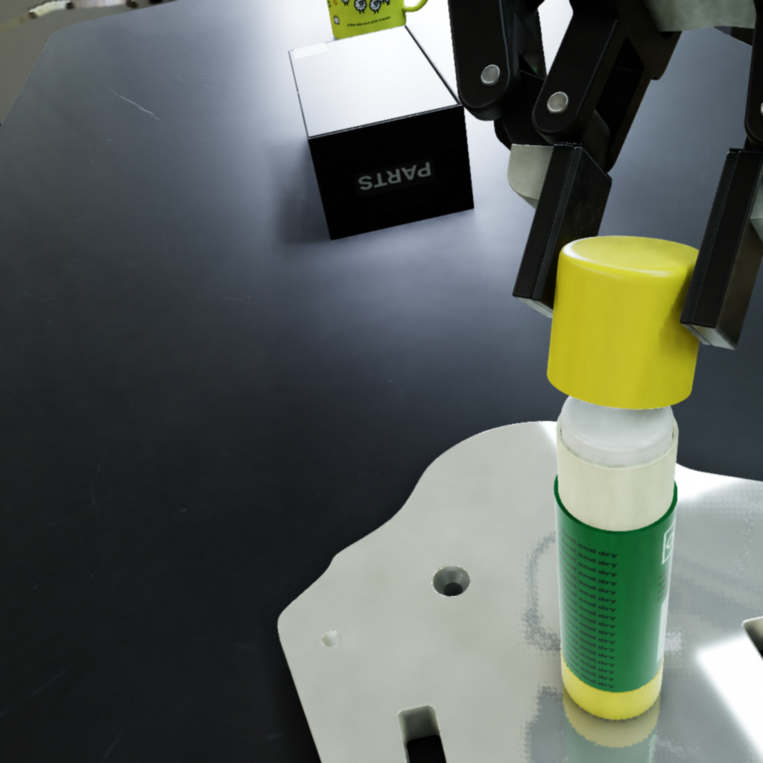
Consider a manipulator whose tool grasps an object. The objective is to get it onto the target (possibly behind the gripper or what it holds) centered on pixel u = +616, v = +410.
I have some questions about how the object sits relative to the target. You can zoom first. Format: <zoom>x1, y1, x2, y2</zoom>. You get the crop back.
<zoom>473, 210, 763, 500</zoom>
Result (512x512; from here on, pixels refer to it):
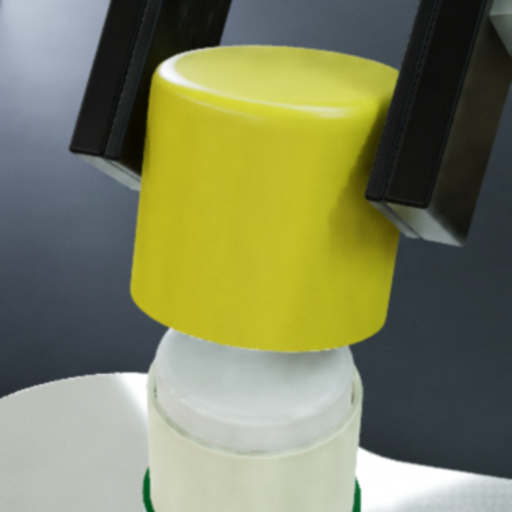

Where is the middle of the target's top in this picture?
(252, 354)

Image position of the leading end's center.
(255, 300)

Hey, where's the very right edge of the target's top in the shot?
(354, 357)

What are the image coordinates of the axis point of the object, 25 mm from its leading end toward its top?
(280, 109)

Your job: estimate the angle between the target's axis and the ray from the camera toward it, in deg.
49°

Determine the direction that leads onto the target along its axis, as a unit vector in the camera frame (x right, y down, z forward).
[0.16, 0.77, 0.61]

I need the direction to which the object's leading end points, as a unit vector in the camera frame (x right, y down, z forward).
[0.00, 0.92, 0.40]

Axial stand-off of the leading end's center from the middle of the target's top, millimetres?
7.1 mm

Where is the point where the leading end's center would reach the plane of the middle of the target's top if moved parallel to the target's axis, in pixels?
(254, 342)

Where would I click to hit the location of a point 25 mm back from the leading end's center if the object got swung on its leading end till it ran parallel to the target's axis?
(258, 134)

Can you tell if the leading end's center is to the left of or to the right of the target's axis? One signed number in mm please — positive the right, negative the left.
0.2

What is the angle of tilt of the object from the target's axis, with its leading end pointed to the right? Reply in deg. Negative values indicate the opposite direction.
-6

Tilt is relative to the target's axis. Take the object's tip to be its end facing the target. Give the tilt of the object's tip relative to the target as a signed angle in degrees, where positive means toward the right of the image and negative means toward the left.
-6°

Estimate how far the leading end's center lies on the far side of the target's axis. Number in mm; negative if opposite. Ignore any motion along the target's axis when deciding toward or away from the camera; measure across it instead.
2.4

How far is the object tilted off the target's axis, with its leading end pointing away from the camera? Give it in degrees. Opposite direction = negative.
-17
